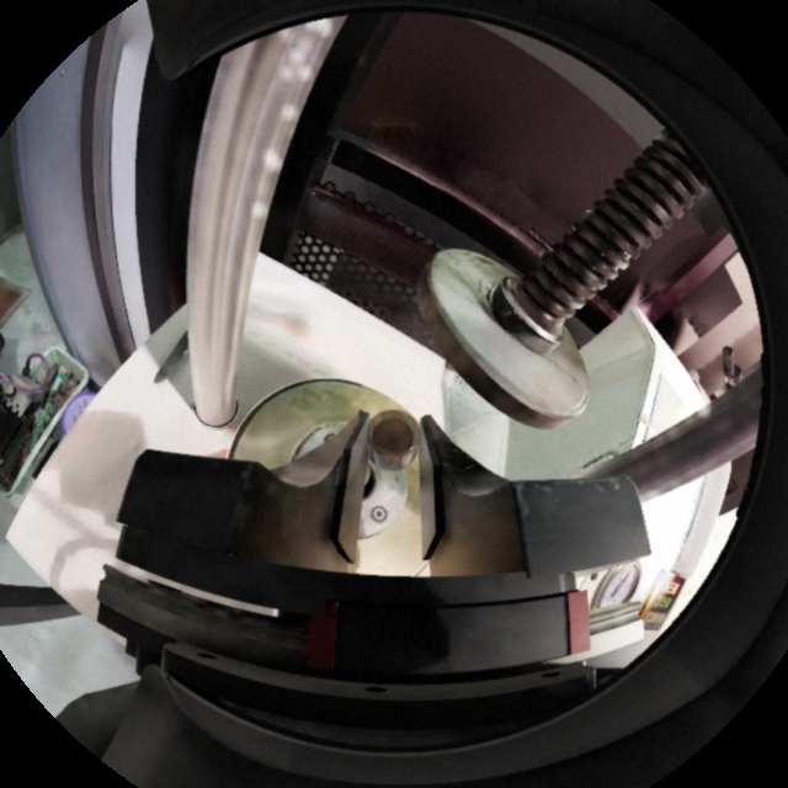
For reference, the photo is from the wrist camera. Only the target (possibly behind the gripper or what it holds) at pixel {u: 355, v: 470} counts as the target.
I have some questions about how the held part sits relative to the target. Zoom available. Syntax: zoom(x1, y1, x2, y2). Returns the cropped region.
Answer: zoom(320, 390, 450, 520)
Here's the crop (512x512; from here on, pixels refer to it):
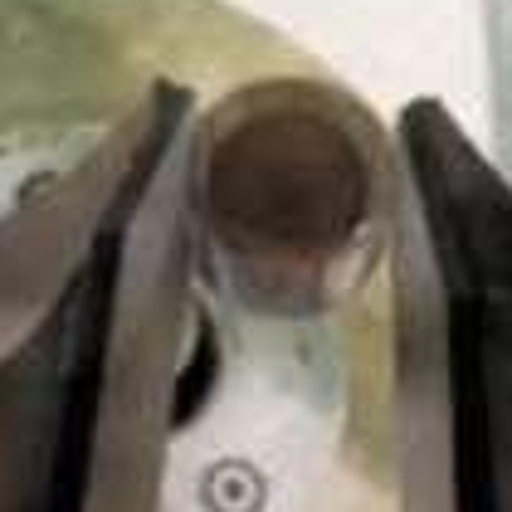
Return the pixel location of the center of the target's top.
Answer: [139, 318]
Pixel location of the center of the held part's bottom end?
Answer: [286, 229]
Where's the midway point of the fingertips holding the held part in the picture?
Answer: [292, 82]
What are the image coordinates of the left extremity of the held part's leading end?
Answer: [186, 230]
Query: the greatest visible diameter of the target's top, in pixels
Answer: 133 px
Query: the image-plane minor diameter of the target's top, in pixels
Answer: 117 px
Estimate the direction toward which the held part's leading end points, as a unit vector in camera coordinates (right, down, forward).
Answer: [-0.02, 0.59, 0.81]
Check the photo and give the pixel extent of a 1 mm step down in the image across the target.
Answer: 6.8
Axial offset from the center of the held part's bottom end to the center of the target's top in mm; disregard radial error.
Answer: 28.0 mm
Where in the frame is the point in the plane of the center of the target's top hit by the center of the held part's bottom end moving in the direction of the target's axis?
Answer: [200, 302]
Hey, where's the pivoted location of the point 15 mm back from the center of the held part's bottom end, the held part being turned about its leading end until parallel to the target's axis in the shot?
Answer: [343, 181]
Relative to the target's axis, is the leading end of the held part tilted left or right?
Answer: Right
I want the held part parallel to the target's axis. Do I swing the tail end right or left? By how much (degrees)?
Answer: Right, 25 deg
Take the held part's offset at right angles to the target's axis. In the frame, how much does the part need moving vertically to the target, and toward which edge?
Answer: 4.0 mm, toward the bottom edge
